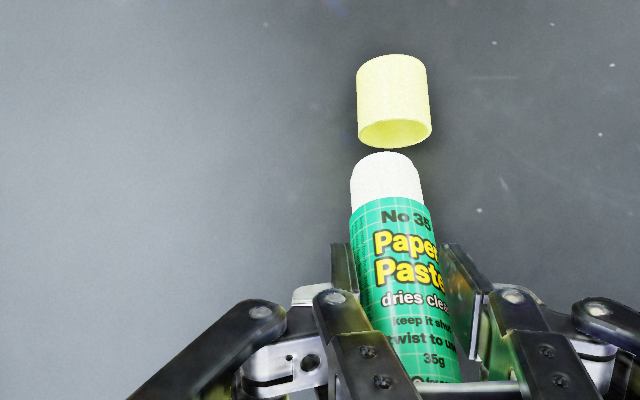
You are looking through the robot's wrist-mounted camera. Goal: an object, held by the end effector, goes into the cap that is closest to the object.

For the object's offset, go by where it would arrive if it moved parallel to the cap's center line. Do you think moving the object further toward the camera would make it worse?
Yes
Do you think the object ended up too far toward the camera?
Yes
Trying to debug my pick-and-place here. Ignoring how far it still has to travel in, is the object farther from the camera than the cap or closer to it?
Closer
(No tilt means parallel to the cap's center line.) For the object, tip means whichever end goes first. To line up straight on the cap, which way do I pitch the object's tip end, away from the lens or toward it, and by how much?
Toward the lens, 21°
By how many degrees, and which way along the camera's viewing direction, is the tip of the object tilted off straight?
21° away from the camera
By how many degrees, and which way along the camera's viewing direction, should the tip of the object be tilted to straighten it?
21° toward the camera
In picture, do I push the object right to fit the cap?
Yes
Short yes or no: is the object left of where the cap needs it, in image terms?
Yes
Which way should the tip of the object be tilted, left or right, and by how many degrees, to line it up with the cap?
Right, 3 degrees
